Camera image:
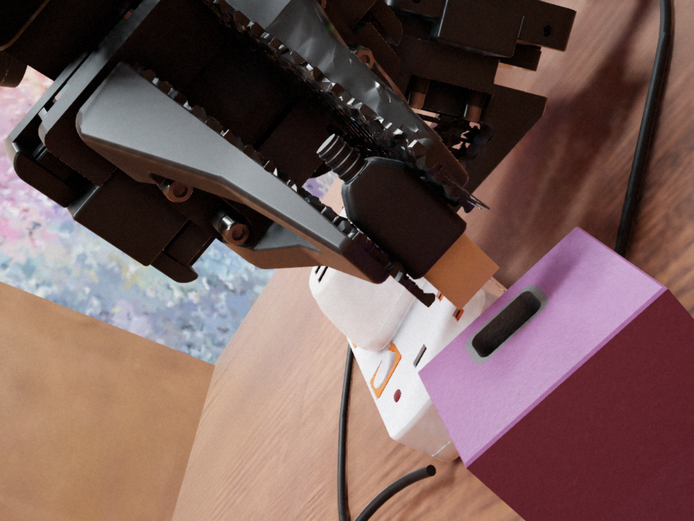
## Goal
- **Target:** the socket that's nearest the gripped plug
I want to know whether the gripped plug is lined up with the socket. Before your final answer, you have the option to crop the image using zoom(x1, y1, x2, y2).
zoom(294, 80, 694, 480)
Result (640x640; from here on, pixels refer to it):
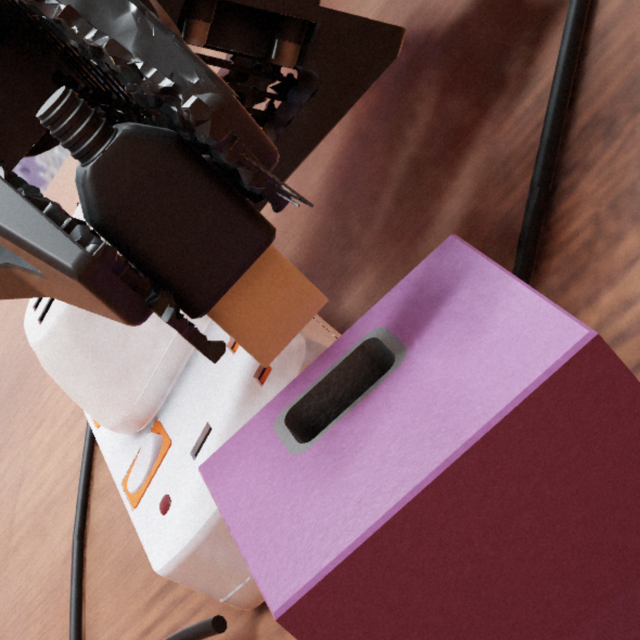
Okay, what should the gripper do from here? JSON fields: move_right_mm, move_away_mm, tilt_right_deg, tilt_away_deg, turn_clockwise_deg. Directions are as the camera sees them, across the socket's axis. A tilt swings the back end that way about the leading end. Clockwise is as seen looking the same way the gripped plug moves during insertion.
{"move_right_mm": -1.1, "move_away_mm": 1.4, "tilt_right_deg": 2, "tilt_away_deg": -5, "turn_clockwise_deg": 7}
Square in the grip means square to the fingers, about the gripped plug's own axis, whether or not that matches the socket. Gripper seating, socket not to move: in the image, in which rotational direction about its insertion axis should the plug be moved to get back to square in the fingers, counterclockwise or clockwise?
Counterclockwise
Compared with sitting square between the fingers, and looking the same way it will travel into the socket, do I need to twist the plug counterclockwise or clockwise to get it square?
counterclockwise
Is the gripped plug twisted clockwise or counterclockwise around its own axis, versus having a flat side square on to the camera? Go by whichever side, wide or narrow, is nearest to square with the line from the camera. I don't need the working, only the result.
Counterclockwise
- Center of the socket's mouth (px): (338, 389)
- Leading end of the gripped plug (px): (291, 330)
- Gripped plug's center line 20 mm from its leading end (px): (184, 228)
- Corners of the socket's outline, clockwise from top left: (280, 417), (373, 332), (400, 359), (302, 449)
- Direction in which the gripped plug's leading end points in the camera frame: [0.71, 0.65, 0.27]
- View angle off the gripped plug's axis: 66.6°
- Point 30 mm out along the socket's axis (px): (192, 242)
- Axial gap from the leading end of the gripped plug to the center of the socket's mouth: 1.20 cm
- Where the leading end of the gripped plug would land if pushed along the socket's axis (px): (348, 387)
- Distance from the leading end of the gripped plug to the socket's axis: 0.18 cm
